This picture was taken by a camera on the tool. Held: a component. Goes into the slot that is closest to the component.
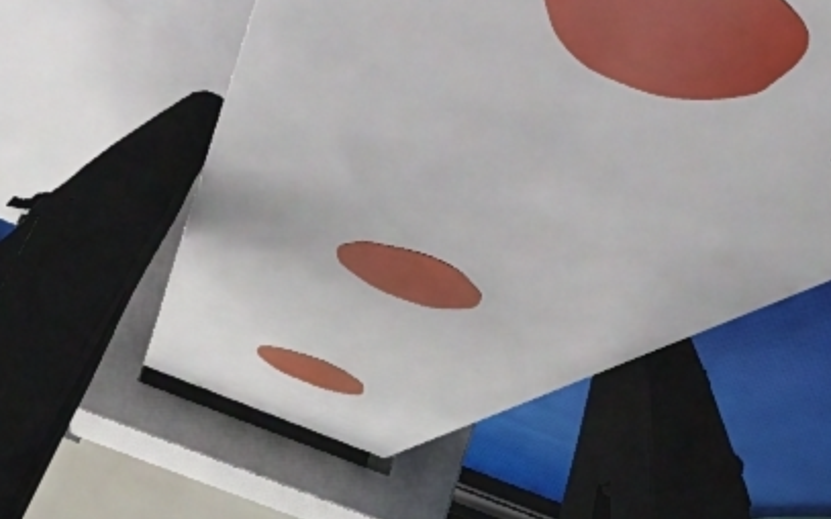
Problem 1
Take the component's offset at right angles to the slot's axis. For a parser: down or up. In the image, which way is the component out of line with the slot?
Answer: up
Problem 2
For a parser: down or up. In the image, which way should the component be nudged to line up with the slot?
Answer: down
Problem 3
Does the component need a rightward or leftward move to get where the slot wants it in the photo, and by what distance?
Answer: Rightward, 1 mm
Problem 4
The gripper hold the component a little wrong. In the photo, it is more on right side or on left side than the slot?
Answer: Left side
